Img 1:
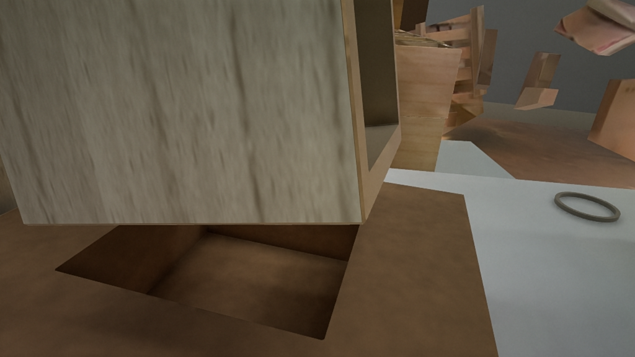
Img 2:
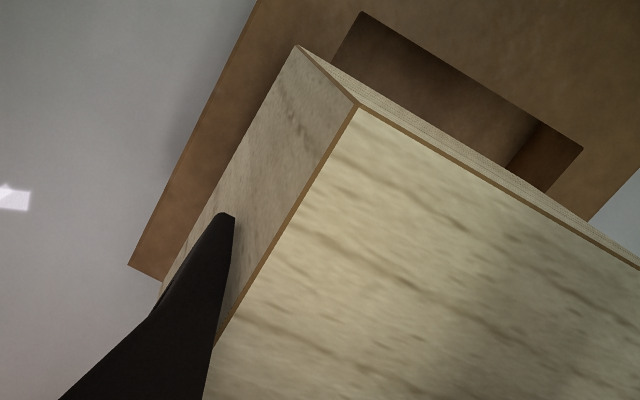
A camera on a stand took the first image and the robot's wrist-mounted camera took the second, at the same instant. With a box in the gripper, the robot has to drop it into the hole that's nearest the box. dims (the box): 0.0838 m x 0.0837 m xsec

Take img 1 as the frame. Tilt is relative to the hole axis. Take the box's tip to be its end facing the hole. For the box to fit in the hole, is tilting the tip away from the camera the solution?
Yes
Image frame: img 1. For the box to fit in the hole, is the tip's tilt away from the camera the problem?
No
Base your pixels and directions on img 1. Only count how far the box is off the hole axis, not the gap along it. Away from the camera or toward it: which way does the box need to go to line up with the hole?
away
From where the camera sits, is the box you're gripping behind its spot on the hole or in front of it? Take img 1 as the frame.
In front
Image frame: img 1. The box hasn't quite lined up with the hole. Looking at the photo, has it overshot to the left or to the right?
It has overshot to the right.
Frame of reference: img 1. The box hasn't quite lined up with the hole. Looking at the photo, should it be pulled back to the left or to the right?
It should be pulled back to the left.
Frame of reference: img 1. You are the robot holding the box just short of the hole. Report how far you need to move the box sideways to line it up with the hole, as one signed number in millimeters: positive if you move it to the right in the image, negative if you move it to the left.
-4.4 mm
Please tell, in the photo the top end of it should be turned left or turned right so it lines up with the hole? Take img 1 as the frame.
right
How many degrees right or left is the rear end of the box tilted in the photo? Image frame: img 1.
8° left.
